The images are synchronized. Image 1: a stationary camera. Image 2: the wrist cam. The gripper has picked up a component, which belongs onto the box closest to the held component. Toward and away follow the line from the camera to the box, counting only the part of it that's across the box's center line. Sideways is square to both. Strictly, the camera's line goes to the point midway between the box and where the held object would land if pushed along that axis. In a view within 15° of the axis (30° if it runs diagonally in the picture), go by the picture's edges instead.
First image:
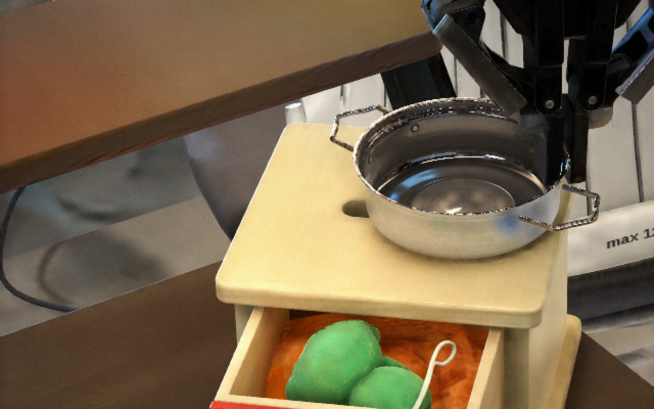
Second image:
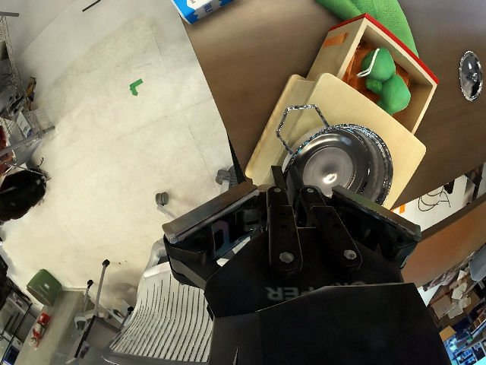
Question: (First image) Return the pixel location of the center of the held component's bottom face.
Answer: (462, 209)
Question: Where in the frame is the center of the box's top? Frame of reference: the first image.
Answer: (405, 209)
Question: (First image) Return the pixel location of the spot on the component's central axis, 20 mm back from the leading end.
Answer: (462, 172)
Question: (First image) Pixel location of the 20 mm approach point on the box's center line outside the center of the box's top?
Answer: (404, 172)
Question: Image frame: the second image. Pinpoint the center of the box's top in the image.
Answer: (349, 182)
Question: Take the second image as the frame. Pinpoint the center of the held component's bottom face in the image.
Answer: (328, 173)
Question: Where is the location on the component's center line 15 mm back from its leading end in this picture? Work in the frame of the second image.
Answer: (334, 180)
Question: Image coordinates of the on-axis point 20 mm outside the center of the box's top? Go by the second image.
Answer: (358, 192)
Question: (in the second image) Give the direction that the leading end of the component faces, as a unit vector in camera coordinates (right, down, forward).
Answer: [-0.02, -0.42, 0.91]
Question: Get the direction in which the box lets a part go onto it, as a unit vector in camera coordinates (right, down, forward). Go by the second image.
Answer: [-0.01, -0.46, 0.89]
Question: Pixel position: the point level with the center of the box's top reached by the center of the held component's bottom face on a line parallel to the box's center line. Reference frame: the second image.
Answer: (327, 172)
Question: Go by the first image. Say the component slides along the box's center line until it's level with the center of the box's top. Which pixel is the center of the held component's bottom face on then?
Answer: (462, 213)
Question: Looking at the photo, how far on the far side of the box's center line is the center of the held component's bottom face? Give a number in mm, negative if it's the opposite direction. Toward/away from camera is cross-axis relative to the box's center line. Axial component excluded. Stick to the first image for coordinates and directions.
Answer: -4.8
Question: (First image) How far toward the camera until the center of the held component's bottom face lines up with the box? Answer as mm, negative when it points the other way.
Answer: -4.8
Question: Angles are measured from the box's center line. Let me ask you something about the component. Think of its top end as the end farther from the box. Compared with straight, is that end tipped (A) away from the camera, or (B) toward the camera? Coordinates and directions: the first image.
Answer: B
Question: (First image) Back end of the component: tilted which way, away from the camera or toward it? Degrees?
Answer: Toward the camera, 3°
